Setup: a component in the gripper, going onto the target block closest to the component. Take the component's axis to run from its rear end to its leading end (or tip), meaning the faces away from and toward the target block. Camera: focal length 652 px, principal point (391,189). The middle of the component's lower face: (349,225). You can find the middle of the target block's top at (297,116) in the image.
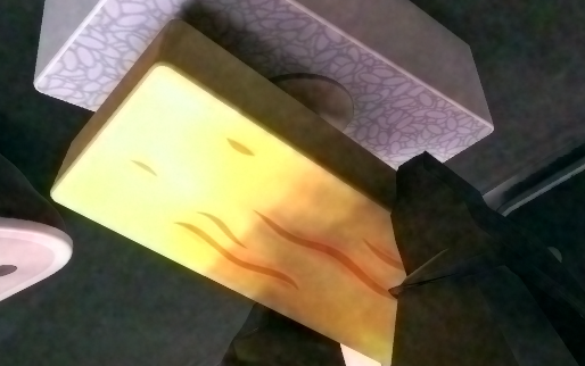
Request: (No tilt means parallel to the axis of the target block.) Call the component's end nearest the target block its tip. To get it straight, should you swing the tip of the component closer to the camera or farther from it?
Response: closer
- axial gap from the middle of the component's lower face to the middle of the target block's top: 21.2 mm
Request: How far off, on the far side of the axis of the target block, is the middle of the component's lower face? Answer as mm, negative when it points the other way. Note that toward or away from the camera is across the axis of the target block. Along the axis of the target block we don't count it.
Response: 0.2
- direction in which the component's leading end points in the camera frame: [-0.07, -0.66, 0.75]
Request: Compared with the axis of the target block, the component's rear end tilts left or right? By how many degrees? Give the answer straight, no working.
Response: left, 5 degrees
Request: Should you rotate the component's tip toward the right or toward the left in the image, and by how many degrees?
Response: Toward the left, 5°
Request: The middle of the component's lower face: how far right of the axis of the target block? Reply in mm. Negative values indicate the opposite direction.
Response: 5.8
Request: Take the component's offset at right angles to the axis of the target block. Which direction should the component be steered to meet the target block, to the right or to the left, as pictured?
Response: It should be steered to the left.
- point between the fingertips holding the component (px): (370,240)
